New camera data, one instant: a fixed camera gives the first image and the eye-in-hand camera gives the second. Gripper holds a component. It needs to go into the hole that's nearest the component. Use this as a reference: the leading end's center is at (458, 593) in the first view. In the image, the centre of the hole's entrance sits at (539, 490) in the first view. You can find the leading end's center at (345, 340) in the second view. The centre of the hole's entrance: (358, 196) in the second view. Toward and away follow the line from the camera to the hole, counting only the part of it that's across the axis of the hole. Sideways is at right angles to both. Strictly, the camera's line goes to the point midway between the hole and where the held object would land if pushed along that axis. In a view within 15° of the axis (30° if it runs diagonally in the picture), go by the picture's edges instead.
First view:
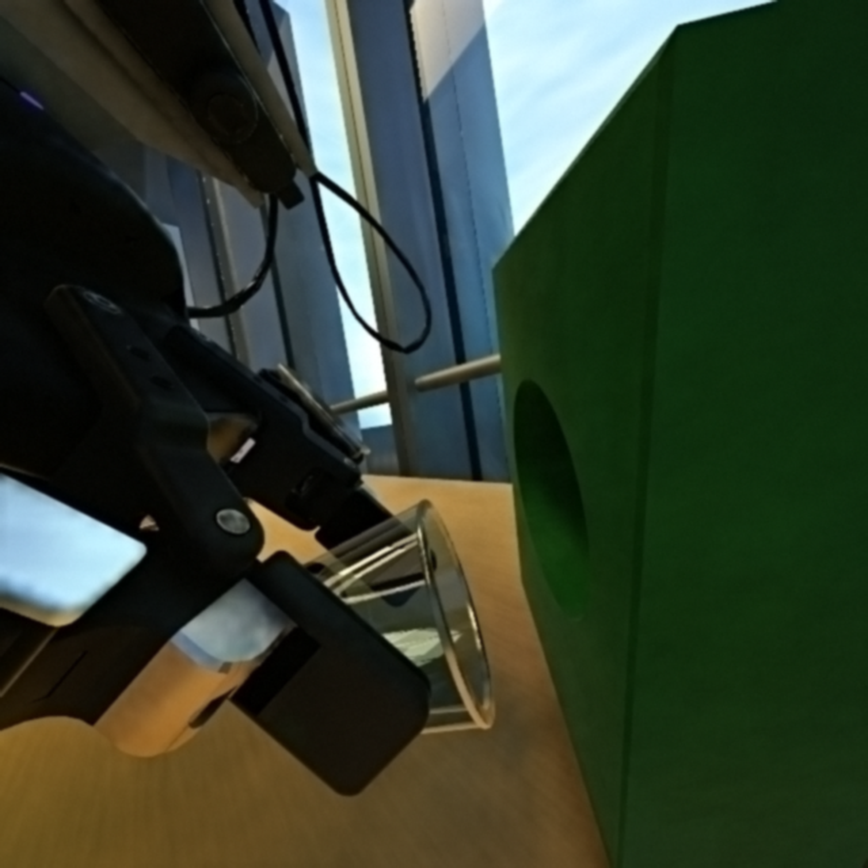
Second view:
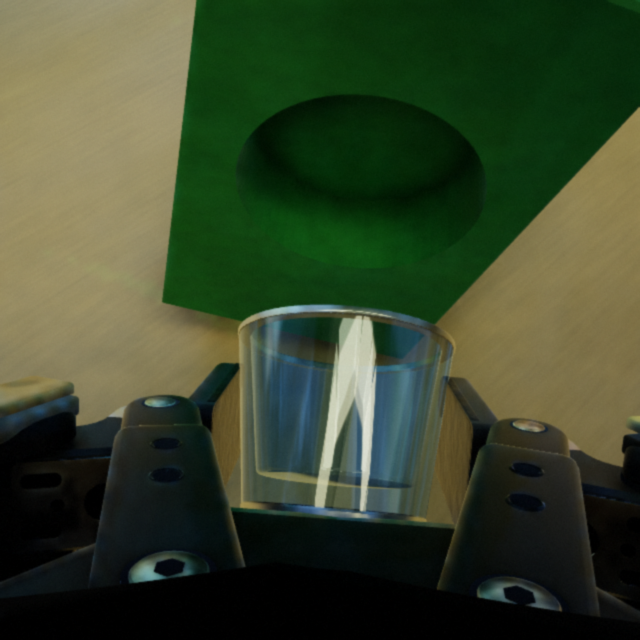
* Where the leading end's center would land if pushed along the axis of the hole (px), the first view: (552, 583)
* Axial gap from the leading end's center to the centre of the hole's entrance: 23 mm
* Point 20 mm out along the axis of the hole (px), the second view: (350, 271)
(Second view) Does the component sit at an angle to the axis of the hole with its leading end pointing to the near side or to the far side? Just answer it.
Near side
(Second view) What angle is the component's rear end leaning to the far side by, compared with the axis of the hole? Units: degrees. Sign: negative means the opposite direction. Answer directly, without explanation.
12
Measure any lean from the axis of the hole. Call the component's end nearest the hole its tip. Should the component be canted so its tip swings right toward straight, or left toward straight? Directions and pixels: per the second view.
Right
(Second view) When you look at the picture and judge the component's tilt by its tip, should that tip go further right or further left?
The tip should go further right.
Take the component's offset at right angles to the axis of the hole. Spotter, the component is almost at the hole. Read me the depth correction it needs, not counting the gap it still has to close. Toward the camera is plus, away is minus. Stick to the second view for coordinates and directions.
+23 mm
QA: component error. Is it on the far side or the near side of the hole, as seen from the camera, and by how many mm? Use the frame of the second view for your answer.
Far side, 23 mm
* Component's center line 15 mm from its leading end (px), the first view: (402, 611)
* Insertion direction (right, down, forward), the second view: [0.11, -0.86, 0.50]
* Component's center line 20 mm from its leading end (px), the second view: (339, 427)
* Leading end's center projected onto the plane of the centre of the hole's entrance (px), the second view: (354, 259)
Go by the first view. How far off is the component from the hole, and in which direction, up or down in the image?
21 mm down
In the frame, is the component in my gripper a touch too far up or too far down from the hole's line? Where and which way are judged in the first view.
down
